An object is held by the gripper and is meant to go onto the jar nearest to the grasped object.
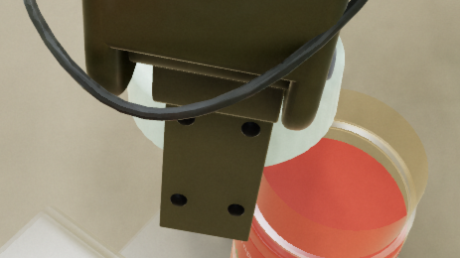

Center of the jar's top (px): (343, 152)
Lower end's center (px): (234, 93)
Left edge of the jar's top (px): (259, 131)
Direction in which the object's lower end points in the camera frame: [-0.07, 0.74, 0.67]
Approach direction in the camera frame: [-0.12, 0.64, 0.76]
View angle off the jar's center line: 38°
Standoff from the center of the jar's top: 9.5 mm
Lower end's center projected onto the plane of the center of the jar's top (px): (231, 115)
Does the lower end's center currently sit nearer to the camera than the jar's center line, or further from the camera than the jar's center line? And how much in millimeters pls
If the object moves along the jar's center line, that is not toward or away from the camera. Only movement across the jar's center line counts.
Further, 3.2 mm
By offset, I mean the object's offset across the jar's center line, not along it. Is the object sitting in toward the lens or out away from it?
out
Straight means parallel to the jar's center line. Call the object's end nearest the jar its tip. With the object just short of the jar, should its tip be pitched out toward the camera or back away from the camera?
Back away from the camera
